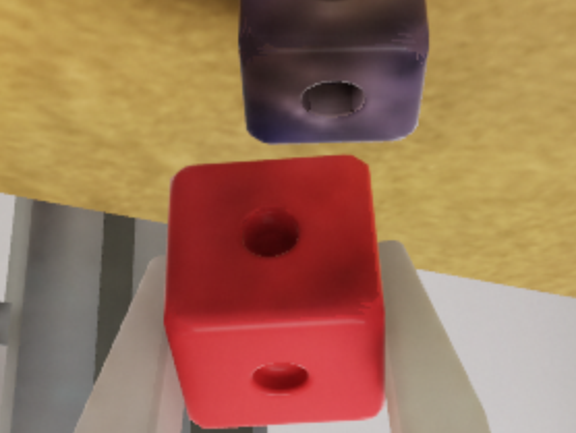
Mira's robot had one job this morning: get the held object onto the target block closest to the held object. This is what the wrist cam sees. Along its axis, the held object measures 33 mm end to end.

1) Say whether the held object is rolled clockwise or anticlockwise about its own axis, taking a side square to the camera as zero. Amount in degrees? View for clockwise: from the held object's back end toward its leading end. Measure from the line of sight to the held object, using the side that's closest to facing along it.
Anticlockwise, 3.1°
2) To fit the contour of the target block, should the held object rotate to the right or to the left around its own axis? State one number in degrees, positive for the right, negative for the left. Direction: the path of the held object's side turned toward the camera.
+2.3
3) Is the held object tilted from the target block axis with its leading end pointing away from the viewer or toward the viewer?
Away
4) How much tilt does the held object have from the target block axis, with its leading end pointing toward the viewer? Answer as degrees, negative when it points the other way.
-10.4
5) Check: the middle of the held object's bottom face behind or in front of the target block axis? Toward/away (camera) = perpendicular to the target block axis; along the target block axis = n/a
In front
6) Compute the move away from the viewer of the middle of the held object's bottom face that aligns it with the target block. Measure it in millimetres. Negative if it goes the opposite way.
+2.0
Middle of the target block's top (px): (333, 101)
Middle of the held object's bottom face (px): (275, 214)
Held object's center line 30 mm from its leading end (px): (279, 361)
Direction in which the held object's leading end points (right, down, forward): [0.00, -0.76, 0.65]
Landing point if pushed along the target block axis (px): (273, 97)
